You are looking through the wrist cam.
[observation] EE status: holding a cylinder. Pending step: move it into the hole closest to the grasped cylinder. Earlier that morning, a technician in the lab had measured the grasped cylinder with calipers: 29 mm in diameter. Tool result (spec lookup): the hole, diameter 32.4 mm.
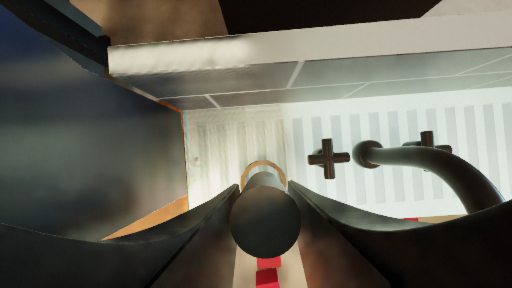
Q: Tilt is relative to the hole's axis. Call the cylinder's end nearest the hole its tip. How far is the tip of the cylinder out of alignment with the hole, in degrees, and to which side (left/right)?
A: 2 degrees, right

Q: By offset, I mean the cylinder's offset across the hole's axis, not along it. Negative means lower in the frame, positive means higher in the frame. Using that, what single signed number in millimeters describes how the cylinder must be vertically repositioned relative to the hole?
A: +2.5 mm

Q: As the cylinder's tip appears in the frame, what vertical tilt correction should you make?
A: Tip tilted up

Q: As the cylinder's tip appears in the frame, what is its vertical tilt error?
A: Tip tilted down
